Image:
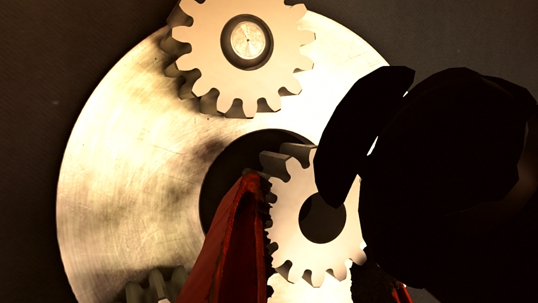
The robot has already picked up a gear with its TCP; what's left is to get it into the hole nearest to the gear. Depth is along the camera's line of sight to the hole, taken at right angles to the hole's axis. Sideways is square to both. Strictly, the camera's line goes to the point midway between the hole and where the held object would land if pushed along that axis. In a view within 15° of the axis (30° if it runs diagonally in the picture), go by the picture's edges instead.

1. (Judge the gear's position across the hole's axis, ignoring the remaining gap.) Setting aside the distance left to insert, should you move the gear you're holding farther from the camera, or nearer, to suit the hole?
Nearer
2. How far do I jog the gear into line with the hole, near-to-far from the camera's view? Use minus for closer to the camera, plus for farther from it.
-5.9 mm
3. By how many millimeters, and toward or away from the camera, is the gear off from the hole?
5.9 mm away from the camera.
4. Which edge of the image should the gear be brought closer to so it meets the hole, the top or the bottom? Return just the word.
bottom
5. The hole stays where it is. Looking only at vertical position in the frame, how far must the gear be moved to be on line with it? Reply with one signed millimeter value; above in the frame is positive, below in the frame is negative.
-2.8 mm
